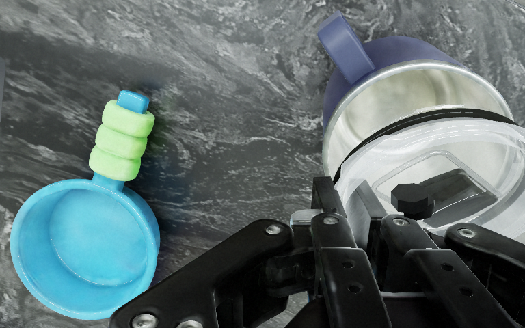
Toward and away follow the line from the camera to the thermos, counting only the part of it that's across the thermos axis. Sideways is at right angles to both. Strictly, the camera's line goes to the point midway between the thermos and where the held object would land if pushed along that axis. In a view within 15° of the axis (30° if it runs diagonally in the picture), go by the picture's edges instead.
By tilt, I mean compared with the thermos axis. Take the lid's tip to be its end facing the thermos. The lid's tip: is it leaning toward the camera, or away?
toward
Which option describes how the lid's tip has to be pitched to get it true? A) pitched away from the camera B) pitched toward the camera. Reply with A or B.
A
